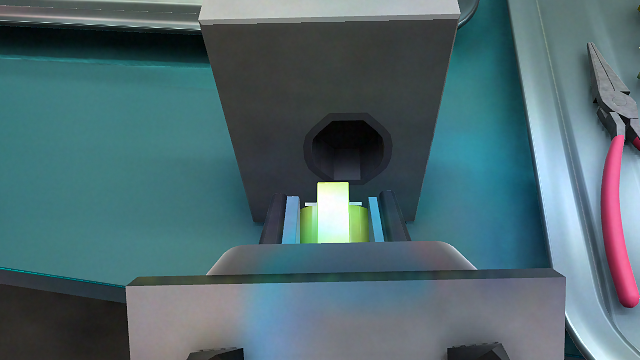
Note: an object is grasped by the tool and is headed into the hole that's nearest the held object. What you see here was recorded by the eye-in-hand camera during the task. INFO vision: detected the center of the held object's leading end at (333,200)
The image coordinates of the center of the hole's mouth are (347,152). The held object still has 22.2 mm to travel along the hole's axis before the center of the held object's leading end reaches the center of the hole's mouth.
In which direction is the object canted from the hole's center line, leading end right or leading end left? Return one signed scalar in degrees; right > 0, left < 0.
0

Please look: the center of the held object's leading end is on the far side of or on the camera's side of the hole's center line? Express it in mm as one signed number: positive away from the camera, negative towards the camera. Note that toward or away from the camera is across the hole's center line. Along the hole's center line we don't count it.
-6.3

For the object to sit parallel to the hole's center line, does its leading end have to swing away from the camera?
Yes

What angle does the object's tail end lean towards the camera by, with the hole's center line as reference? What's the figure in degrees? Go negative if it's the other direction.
-12

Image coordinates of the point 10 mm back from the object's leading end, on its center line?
(333,235)

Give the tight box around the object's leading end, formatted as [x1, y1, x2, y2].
[317, 181, 348, 216]

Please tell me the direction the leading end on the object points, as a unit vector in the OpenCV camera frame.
[0.00, -0.91, 0.42]

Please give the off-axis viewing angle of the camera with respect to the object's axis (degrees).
68°

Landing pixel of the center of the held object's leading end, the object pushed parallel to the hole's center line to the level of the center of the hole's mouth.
(333,139)
